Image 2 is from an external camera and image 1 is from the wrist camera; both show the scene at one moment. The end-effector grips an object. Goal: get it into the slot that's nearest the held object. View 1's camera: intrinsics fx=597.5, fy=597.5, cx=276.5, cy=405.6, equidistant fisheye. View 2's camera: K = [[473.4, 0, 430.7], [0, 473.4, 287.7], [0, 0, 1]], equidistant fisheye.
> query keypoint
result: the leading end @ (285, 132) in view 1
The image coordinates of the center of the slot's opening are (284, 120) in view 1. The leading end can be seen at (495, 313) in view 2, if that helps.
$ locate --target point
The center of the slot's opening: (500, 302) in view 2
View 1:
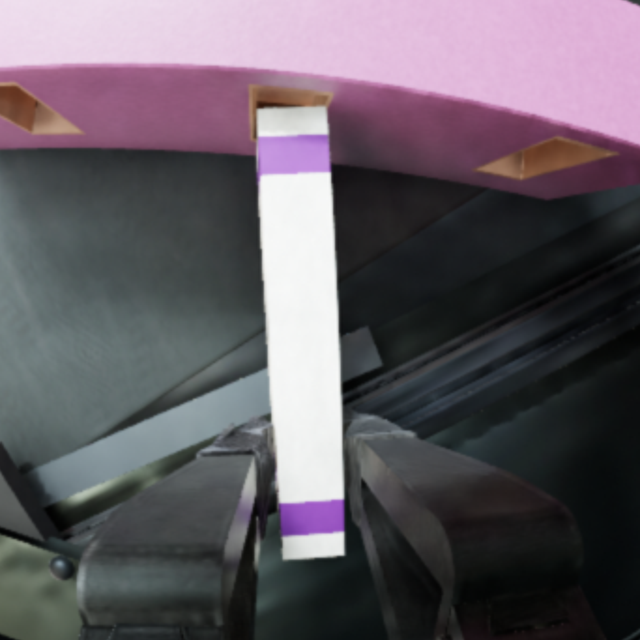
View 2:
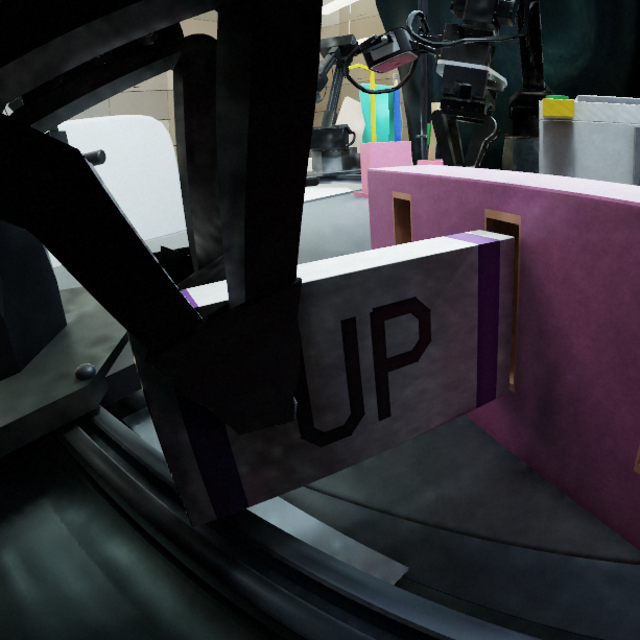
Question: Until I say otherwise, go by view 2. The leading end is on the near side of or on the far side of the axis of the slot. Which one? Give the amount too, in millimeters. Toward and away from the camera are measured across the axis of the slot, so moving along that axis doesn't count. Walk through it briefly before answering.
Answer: View 2: leading end at (495, 313), slot at (500, 302)
View 1: leading end at (285, 132), slot at (284, 120)
Let g be the gap along the axis, d the offset away from view 2's camera, and s the offset downward in view 2
s ≈ 2.7 mm
In view 2 it looks 2.2 mm out along the axis: 0.81 g + 0.58 d - 0.01 s = 2.2
In view 1 it looks 0.5 mm across the axis (right is positive): -0.92 d + 0.4 s = 0.5
Solving: g = 2.3 mm, d = 0.6 mm
So: 0.6 mm to the far side
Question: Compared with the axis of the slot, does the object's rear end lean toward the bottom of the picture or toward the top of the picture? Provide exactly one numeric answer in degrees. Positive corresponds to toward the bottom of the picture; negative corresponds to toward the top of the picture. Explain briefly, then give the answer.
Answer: Leading end at (495, 313)
50 mm back along its center line: (344, 364)
If it were straight, that would be at (332, 353)
The difference has a component of 12.6 px toward the bottom of the picture
At about 4.14 px/mm, that's 12.6 / 4.14 = 3.0 mm
Its rear end leans asin(3.0 / 50) = 3° that way, so its leading end points toward the top of the picture
So: 3
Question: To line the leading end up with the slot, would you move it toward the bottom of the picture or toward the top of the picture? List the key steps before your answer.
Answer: Leading end at (495, 313), slot at (500, 302)
Gap along the axis ≈ 2.3 mm
Pushed straight in, it lands at (501, 311)
Its miss has a component of 9.2 px toward the bottom of the picture
Scale that way ≈ 3.37 px/mm
Offset = 9.2 / 3.37 = 2.7 mm
So: up
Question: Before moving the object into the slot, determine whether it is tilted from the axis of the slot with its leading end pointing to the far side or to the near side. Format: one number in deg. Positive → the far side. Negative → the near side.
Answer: 8
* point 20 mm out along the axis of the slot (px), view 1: (276, 202)
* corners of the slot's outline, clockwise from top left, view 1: (252, 88), (329, 96), (307, 144), (253, 139)
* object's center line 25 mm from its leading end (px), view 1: (291, 234)
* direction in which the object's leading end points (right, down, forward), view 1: [-0.06, -0.97, -0.23]
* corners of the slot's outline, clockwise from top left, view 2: (486, 217), (519, 224), (513, 385), (484, 366)
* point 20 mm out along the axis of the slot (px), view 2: (442, 316)
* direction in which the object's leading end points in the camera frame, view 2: [0.78, -0.21, 0.59]
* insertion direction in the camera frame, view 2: [0.87, -0.17, 0.47]
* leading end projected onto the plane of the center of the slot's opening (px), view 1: (286, 123)
